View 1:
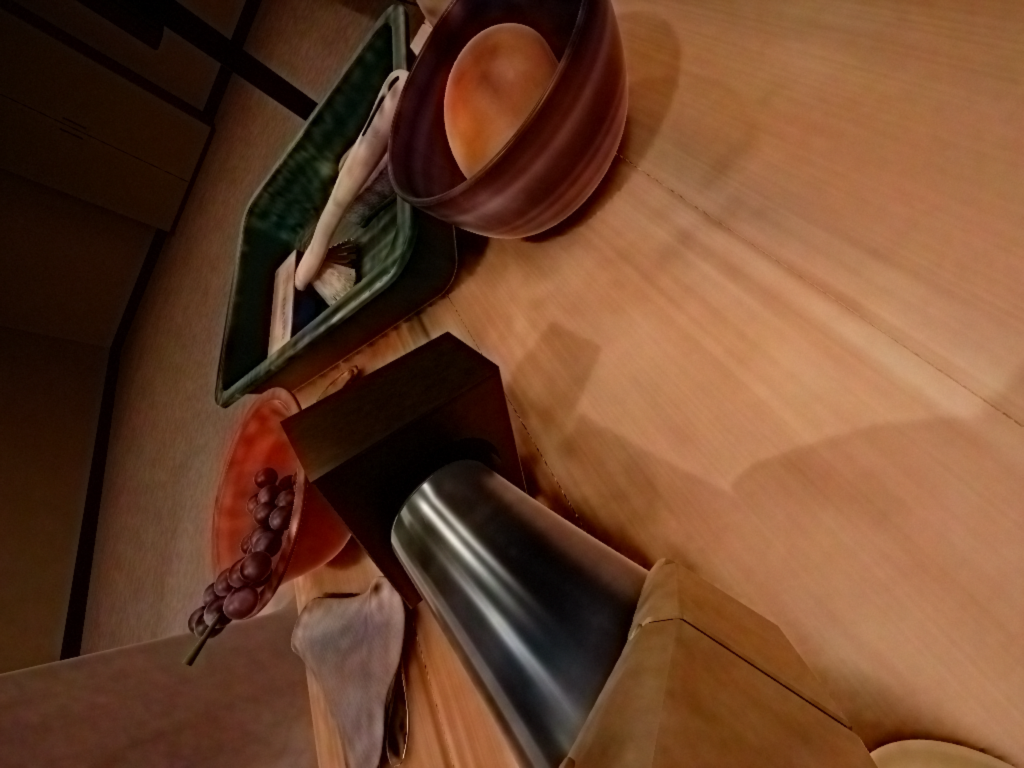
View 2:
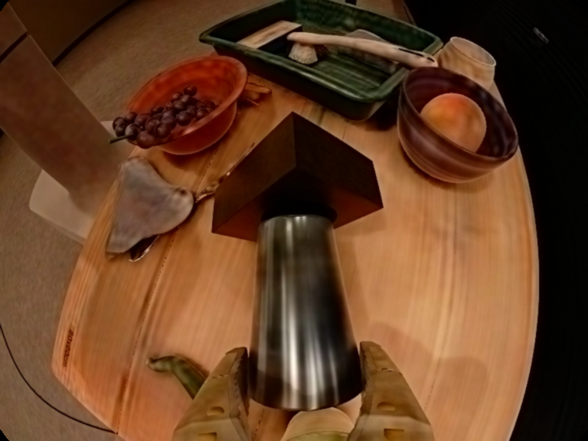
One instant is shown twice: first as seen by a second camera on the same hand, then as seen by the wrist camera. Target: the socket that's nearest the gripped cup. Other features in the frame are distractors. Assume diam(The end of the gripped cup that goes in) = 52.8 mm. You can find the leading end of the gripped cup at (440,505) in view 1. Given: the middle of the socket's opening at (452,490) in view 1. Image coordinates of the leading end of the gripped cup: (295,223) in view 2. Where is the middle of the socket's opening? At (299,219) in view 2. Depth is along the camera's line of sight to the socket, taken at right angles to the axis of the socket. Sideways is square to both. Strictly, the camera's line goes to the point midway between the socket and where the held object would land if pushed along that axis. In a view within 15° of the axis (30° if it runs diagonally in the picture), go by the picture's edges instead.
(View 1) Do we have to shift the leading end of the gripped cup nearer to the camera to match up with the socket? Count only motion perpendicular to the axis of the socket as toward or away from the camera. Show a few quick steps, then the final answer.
View 1: leading end at (440,505), socket at (452,490)
View 2: leading end at (295,223), socket at (299,219)
Let g be the gap along the axis, d the offset away from view 1's camera, and s the offset to the right in view 1
s ≈ -7.7 mm
In view 1 it looks 1.3 mm out along the axis: 0.8 g + 0.6 d + 0.02 s = 1.3
In view 2 it looks -2.8 mm across the axis (right is positive): -0.54 d + 0.84 s = -2.8
Solving: g = 6.9 mm, d = -6.8 mm
Answer: No
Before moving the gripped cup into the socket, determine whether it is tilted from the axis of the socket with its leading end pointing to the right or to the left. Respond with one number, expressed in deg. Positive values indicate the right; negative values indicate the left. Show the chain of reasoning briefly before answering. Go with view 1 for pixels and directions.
Leading end at (440,505)
50 mm back along its center line: (527,597)
If it were straight, that would be at (516,600)
The difference has a component of 10.5 px to the right
At about 3.12 px/mm, that's 10.5 / 3.12 = 3.4 mm
Its rear end leans asin(3.4 / 50) = 4° that way, so its leading end points to the left
Answer: -4
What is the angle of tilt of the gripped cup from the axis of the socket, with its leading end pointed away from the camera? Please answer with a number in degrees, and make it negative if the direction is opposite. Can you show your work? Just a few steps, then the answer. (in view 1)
Leading end at (440,505)
50 mm back along its center line: (527,597)
If it were straight, that would be at (516,600)
The difference has a component of 6.2 px further from the camera
At about 1.15 px/mm, that's 6.2 / 1.15 = 5.4 mm
Its rear end leans asin(5.4 / 50) = 6° that way, so its leading end points nearer to the camera
Answer: -6
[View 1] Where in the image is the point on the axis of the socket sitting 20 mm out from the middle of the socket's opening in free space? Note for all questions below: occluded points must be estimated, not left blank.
(478,520)
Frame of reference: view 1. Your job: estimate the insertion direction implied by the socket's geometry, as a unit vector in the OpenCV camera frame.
[-0.62, -0.44, 0.65]
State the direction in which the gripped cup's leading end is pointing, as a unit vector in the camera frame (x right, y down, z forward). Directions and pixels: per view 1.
[-0.69, -0.47, 0.55]
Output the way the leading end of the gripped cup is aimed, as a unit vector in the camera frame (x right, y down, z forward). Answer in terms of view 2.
[-0.05, -0.96, 0.27]
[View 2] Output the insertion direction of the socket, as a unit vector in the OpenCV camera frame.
[-0.05, -0.92, 0.40]
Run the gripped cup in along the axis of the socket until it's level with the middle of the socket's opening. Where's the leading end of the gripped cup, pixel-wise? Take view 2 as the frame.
(294,213)
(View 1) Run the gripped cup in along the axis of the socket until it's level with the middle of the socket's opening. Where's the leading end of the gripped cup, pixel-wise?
(431,495)
